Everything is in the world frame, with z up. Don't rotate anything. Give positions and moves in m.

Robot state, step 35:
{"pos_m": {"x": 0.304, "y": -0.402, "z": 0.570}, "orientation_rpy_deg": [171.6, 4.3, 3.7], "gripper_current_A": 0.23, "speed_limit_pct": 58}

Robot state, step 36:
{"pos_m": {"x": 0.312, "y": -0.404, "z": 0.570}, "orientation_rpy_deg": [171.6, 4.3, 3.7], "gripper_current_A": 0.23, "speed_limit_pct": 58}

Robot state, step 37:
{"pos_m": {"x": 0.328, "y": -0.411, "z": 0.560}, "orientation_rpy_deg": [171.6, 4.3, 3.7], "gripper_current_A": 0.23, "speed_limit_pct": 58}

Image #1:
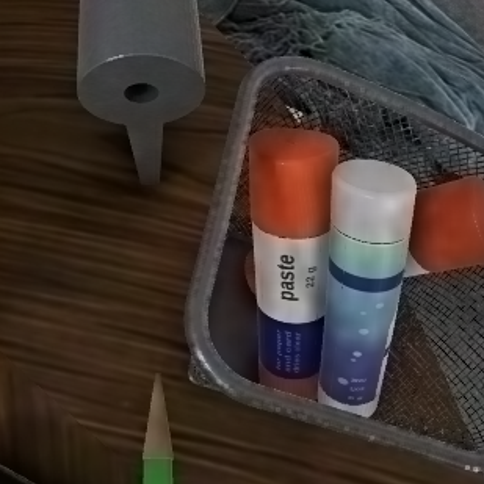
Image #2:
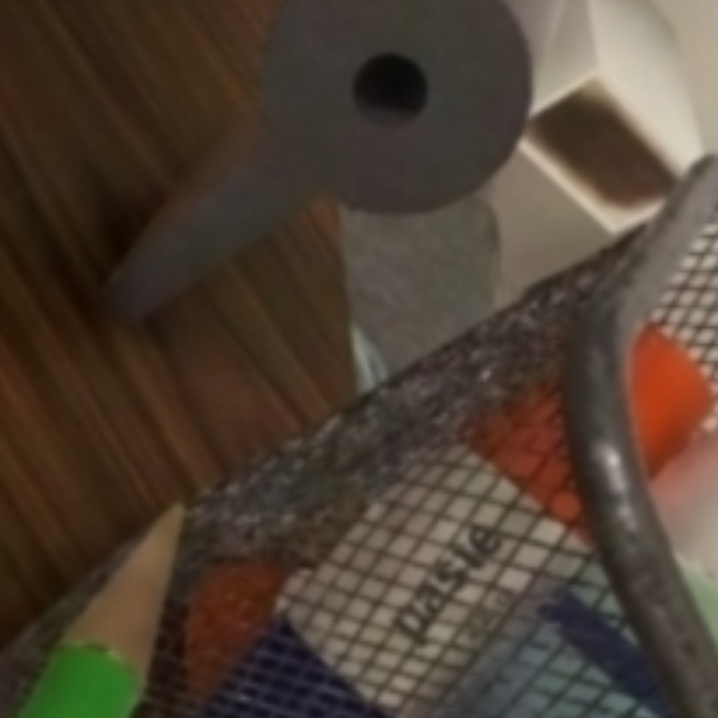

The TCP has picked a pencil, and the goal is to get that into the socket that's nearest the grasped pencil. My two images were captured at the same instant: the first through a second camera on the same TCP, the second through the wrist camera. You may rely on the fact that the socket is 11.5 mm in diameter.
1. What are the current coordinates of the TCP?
{"x": 0.328, "y": -0.411, "z": 0.560}
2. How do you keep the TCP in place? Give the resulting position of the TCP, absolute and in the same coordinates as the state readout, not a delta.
{"x": 0.328, "y": -0.411, "z": 0.560}
